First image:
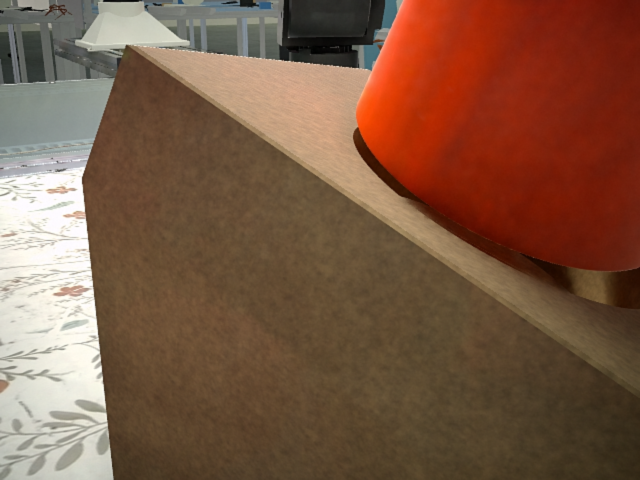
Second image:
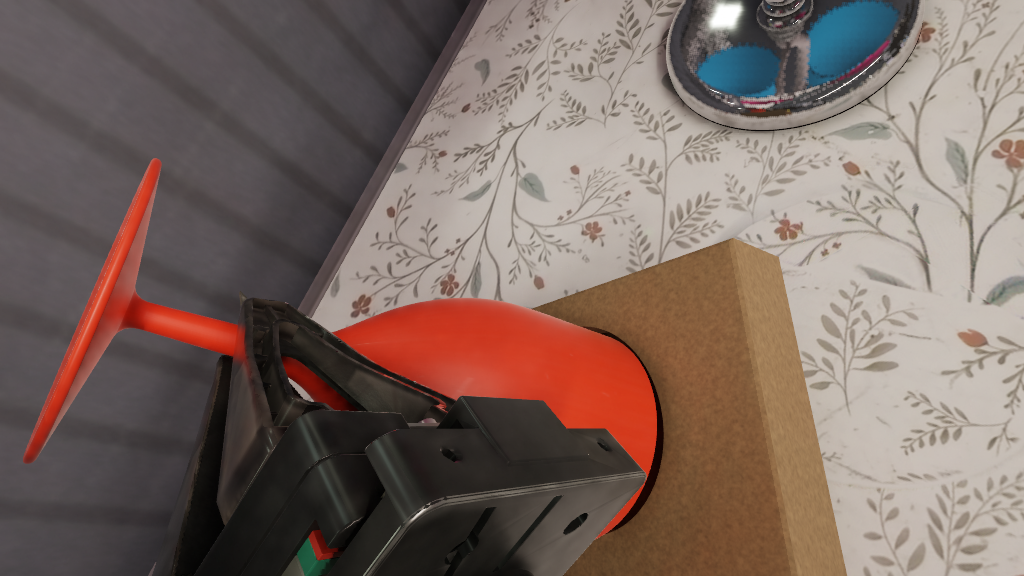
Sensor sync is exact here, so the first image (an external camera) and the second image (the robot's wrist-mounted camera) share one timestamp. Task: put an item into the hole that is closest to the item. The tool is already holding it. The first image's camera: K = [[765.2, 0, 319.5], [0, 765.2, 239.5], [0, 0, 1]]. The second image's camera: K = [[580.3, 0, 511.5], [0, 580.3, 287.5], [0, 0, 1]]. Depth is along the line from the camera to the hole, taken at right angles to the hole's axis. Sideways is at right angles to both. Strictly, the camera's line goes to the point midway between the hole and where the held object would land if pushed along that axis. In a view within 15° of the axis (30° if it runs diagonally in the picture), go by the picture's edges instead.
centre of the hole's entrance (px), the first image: (506, 204)
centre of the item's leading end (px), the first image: (508, 165)
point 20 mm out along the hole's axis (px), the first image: (547, 134)
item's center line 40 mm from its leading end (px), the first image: (589, 17)
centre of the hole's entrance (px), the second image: (577, 427)
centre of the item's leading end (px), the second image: (573, 433)
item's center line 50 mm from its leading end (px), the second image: (474, 407)
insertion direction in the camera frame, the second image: [0.75, 0.16, 0.65]
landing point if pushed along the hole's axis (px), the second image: (587, 433)
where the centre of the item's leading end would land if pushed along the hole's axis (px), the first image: (492, 192)

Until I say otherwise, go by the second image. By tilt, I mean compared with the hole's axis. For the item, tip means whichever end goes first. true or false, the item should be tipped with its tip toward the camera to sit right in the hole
false

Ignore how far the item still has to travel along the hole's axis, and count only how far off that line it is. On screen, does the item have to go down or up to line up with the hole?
Up

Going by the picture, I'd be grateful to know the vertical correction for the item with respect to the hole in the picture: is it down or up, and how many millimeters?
Up, 2 mm

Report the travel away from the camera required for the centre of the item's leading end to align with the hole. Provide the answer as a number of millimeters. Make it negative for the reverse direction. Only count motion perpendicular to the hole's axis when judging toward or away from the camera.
5
